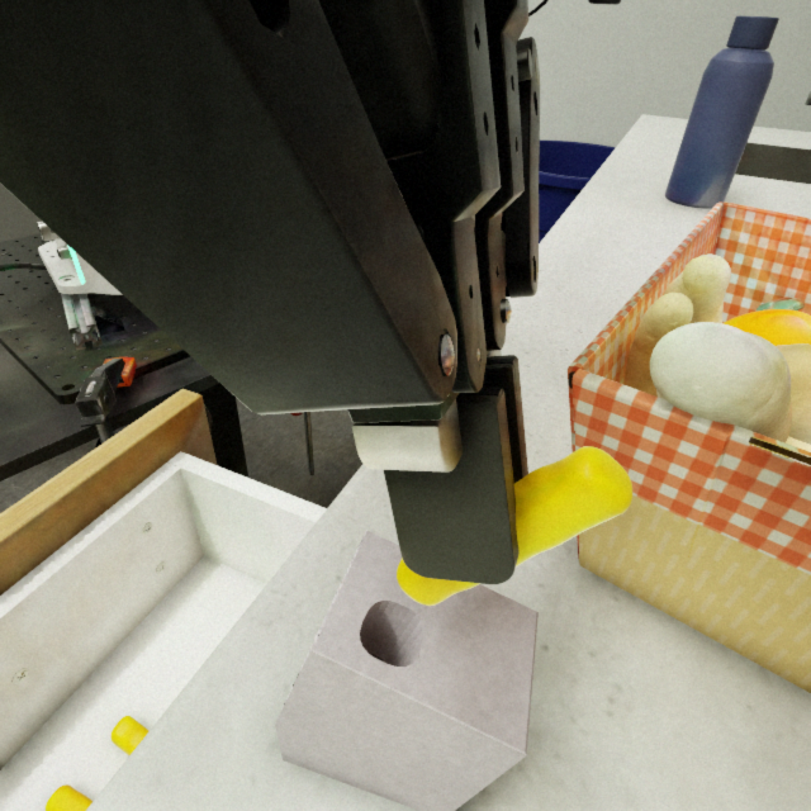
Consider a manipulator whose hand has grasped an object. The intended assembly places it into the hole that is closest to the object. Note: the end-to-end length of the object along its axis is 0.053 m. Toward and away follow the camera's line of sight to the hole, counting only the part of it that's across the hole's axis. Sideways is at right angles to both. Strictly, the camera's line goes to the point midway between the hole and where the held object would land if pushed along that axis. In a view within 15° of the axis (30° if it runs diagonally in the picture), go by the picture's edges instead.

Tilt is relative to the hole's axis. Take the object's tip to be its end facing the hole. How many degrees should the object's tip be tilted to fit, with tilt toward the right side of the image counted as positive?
21°

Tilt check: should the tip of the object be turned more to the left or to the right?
right

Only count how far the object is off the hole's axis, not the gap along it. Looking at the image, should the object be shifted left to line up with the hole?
No

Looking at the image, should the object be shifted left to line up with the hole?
No
